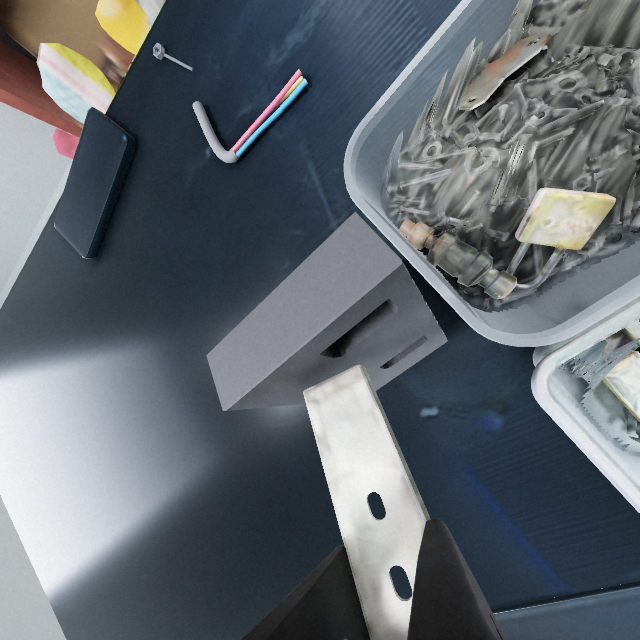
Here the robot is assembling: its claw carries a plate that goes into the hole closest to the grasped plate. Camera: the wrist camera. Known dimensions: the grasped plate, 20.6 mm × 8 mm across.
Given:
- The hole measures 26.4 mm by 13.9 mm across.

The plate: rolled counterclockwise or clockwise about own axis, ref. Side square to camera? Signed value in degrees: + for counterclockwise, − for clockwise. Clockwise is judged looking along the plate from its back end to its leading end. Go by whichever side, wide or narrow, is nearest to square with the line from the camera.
17

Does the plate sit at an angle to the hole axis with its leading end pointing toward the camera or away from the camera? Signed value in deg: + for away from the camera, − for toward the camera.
4

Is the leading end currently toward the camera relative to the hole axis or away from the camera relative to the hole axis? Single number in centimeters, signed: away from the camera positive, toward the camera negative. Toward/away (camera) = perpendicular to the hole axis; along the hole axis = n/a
0.56

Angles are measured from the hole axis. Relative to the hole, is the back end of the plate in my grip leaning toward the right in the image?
No

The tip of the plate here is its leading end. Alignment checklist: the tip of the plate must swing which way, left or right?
left

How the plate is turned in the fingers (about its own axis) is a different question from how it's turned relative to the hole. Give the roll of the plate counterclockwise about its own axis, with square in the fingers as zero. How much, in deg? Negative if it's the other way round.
-3

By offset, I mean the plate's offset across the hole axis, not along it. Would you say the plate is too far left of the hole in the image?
Yes

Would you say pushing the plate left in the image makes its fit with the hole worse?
Yes

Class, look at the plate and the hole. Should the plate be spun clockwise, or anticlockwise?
anticlockwise

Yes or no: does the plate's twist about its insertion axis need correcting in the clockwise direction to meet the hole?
No
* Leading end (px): (335, 379)
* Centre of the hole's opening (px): (361, 332)
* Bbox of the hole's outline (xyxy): [320, 298, 397, 357]
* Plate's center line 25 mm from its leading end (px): (365, 466)
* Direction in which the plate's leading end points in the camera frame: [-0.29, -0.80, 0.53]
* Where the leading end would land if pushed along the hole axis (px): (325, 361)
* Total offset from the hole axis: 1.59 cm
